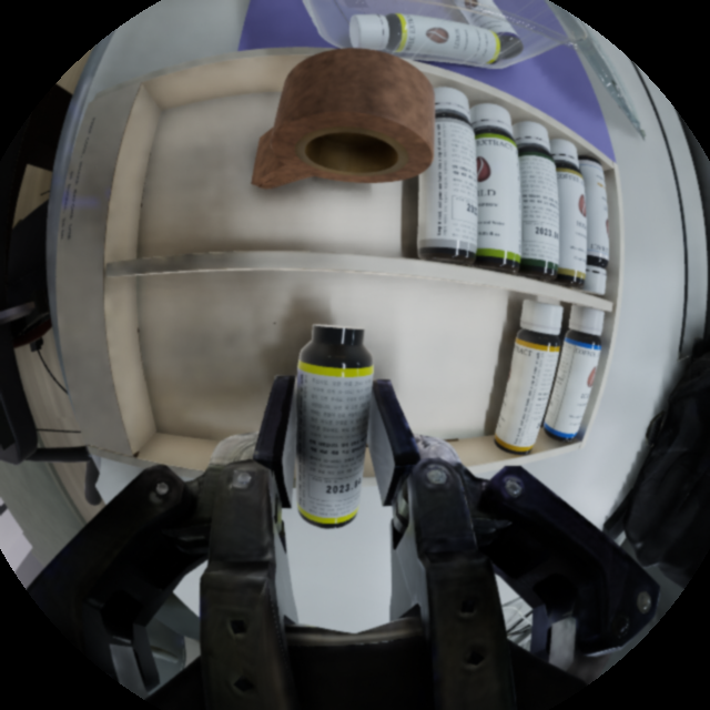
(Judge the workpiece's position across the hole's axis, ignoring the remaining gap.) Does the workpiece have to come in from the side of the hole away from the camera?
Yes

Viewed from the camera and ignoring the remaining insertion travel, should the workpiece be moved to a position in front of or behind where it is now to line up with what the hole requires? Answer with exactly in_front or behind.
in_front

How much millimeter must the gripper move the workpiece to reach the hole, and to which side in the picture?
1.3 mm to the left

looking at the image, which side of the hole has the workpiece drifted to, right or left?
right

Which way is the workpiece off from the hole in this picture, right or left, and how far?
Right, 1.3 mm

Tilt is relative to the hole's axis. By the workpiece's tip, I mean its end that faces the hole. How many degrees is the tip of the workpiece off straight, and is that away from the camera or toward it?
6°, away from the camera

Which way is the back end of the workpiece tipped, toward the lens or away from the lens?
Toward the lens

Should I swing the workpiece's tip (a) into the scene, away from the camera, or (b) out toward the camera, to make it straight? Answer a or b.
b
